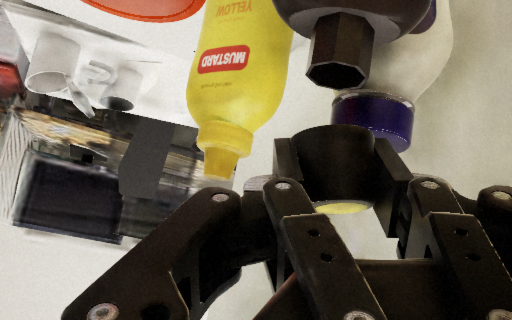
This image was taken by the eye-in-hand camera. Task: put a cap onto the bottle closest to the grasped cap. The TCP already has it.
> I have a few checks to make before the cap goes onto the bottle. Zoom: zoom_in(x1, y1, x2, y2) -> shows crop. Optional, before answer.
zoom_in(220, 30, 460, 270)
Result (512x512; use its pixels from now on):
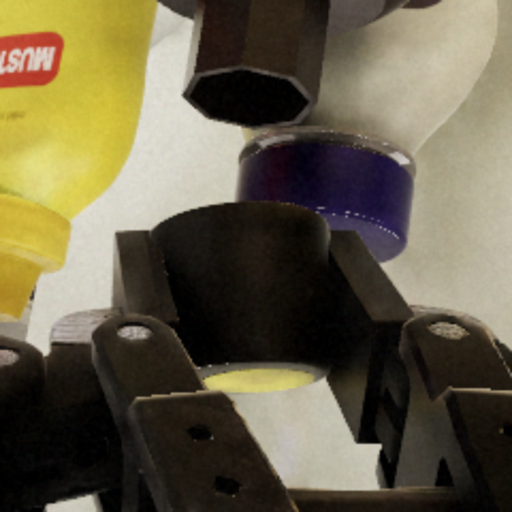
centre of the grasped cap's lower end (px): (236, 234)
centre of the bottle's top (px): (248, 99)
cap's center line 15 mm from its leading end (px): (242, 315)
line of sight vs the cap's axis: 70 degrees
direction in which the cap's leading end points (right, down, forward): [-0.01, -0.95, 0.31]
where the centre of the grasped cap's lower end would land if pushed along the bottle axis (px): (259, 79)

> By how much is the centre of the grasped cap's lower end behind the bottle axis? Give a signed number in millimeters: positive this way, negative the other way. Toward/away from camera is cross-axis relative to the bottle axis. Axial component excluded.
-8.2

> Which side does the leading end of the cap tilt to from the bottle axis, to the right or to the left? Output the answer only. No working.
left

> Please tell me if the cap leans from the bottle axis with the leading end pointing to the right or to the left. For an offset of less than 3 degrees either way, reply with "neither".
left
